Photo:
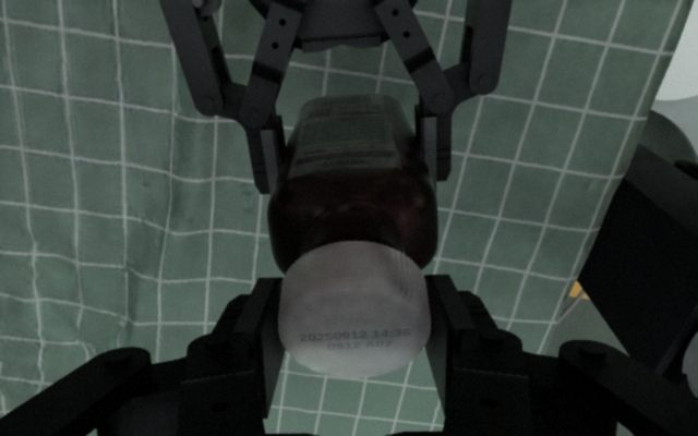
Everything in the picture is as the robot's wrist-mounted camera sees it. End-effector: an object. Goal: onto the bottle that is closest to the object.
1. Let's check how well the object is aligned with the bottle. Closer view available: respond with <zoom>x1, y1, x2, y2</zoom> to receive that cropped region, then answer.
<zoom>240, 170, 480, 410</zoom>
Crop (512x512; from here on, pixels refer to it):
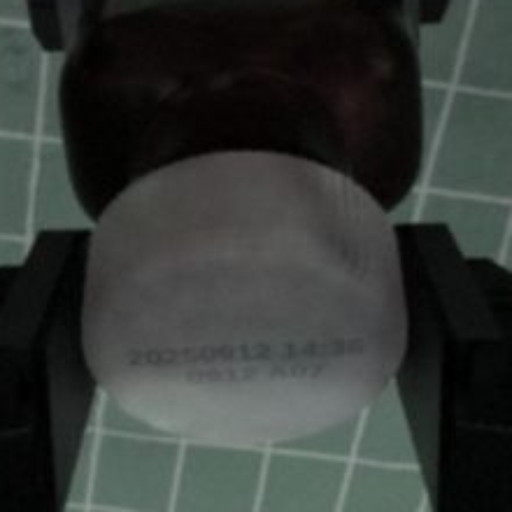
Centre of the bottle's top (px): [243, 241]
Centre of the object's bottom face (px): [243, 261]
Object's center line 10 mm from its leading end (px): [244, 320]
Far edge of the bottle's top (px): [244, 339]
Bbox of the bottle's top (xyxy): [123, 135, 363, 337]
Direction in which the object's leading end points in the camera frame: [-0.01, -0.65, 0.76]
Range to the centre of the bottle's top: 16.4 cm
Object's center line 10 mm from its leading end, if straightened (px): [243, 306]
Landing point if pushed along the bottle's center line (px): [242, 224]
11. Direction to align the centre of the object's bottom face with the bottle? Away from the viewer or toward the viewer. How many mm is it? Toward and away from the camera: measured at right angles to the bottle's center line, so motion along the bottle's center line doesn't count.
2.9 mm away
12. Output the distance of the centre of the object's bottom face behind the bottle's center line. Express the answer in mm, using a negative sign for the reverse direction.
-2.9
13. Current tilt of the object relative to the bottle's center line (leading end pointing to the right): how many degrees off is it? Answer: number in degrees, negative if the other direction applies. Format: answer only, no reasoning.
0
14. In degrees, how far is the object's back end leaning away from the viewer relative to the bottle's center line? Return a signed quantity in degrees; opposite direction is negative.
14
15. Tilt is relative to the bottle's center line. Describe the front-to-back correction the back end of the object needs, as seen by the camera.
Leaning toward the camera
